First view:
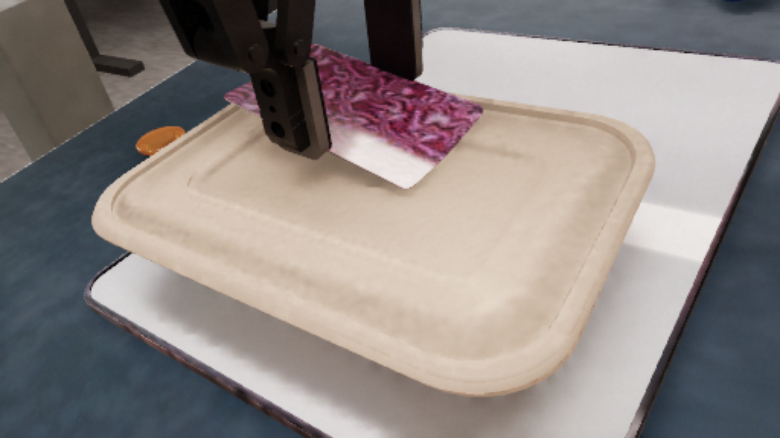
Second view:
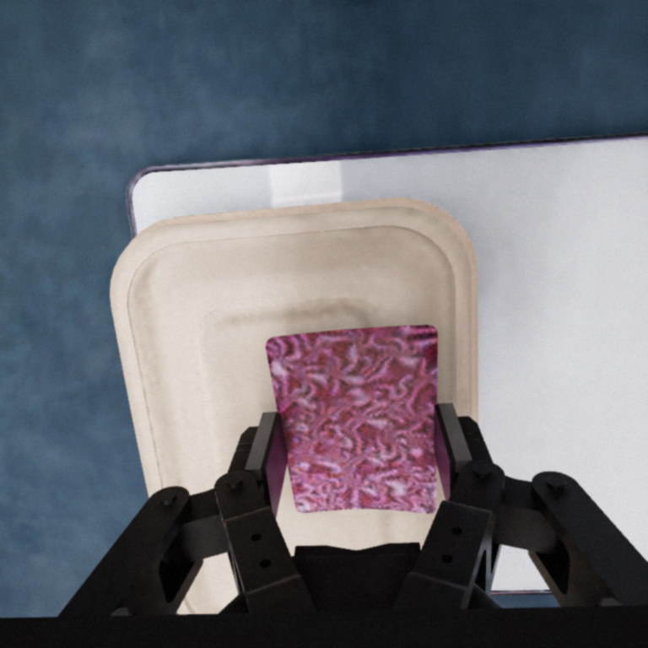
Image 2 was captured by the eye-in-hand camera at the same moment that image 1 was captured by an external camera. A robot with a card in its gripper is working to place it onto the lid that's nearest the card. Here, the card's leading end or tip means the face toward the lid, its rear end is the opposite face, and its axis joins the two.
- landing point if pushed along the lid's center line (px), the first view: (361, 132)
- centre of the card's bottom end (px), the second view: (362, 428)
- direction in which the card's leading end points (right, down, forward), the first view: [-0.05, 0.71, 0.71]
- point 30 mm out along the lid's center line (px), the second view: (293, 504)
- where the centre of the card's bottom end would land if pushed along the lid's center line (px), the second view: (362, 414)

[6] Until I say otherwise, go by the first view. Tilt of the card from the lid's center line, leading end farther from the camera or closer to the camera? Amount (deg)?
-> farther, 9.4°

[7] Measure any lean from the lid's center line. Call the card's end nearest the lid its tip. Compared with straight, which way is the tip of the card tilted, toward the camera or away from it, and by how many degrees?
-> Away from the camera, 9.4°
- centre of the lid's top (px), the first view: (360, 175)

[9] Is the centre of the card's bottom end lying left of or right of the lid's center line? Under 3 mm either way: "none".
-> right

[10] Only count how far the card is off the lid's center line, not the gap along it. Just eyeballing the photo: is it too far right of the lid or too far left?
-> It's too far right.
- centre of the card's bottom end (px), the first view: (356, 108)

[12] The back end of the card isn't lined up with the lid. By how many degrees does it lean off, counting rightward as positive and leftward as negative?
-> +10.8°
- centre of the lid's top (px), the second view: (302, 459)

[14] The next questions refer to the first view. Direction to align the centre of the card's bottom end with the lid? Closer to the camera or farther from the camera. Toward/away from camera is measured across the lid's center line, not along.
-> closer

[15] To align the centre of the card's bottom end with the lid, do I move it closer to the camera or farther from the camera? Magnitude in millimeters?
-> closer, 31.2 mm
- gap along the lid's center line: 11.0 mm
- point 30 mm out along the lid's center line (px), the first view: (344, 102)
